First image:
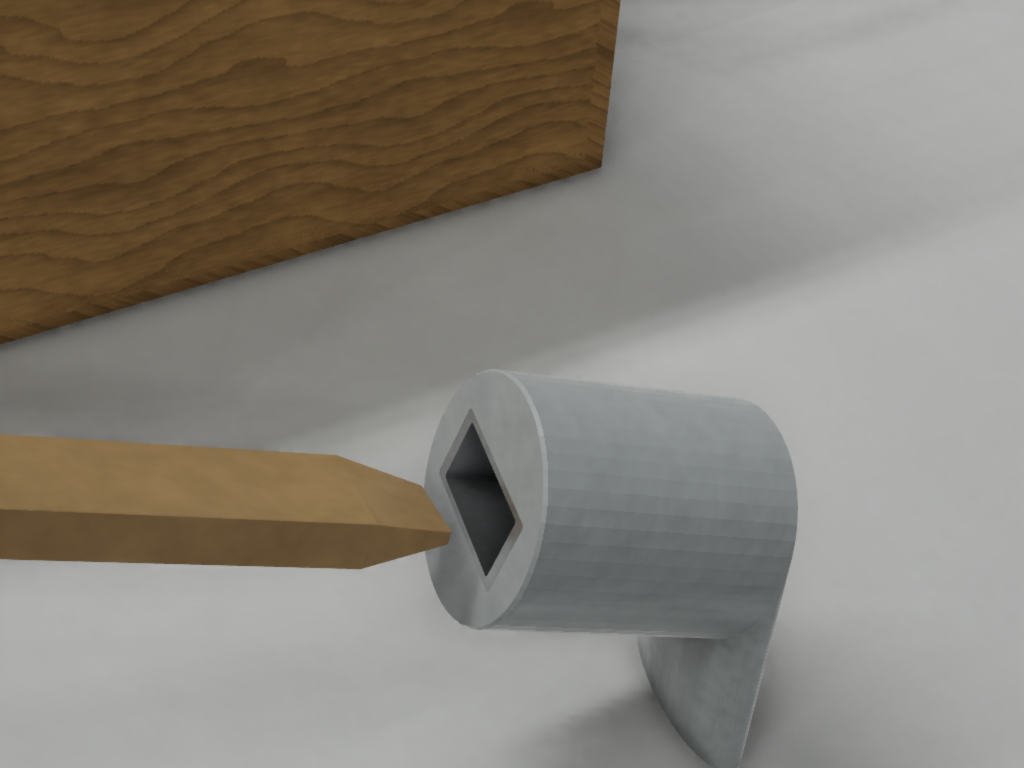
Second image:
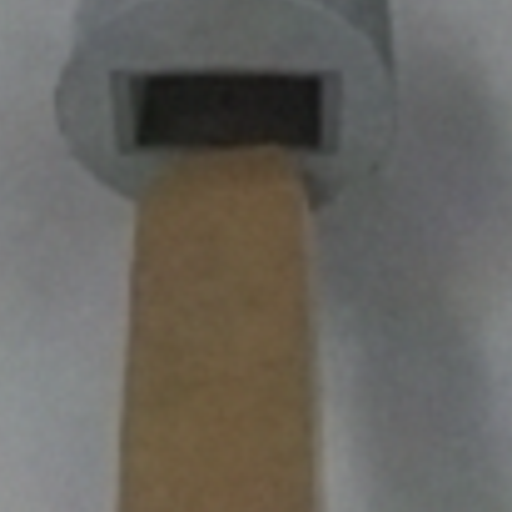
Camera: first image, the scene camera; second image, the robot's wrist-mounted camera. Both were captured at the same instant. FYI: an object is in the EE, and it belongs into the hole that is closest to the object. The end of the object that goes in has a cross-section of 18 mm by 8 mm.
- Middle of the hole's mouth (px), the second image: (226, 111)
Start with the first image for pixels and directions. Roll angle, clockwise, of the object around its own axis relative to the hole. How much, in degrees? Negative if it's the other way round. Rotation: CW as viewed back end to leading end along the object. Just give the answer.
-11
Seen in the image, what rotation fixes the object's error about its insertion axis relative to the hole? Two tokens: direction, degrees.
clockwise 11
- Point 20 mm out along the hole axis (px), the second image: (221, 191)
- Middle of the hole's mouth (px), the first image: (479, 498)
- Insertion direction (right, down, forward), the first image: [0.87, 0.10, 0.48]
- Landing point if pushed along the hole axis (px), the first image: (469, 517)
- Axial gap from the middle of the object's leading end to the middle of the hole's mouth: 5.6 mm
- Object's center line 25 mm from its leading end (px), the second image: (225, 268)
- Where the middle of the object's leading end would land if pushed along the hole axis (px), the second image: (227, 135)
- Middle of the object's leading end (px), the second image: (226, 157)
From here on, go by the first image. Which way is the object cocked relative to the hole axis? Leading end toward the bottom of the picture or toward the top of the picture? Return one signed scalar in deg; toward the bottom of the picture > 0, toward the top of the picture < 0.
-1
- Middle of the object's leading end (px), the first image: (435, 514)
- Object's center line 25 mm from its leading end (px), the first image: (276, 507)
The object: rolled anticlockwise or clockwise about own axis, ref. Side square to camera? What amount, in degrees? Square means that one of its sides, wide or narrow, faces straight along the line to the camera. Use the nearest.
Clockwise, 33 degrees
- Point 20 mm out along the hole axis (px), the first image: (354, 488)
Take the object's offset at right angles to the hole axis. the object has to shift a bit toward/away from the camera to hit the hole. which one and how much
toward, 2.6 mm
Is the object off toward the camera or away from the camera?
away from the camera
